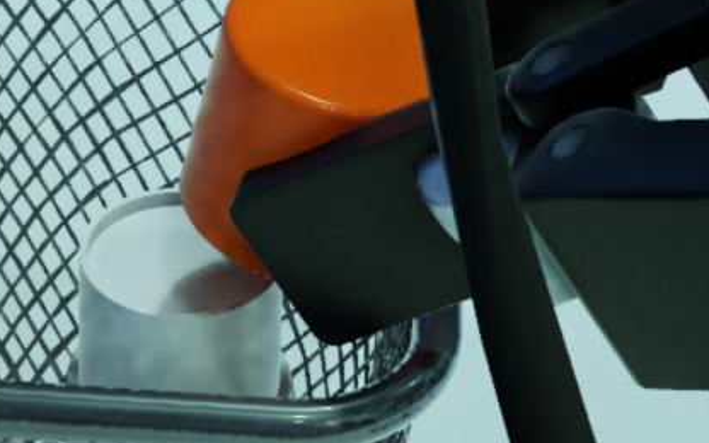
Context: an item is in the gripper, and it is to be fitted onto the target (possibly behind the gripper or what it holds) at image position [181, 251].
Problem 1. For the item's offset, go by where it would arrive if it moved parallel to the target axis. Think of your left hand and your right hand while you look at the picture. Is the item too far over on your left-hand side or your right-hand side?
It's too far over on the right-hand side.
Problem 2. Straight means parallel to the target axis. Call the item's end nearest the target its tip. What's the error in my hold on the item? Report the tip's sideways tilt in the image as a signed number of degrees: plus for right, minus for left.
-10°
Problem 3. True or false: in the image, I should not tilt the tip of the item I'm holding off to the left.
True
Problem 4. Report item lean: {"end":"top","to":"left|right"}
{"end":"top","to":"right"}
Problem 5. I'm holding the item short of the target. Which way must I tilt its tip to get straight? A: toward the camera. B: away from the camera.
A
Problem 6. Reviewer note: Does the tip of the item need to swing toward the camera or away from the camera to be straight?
The tip needs to swing 2° toward the camera.
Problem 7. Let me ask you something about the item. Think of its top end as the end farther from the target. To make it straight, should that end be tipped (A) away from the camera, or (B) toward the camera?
A
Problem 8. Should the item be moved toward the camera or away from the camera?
away from the camera
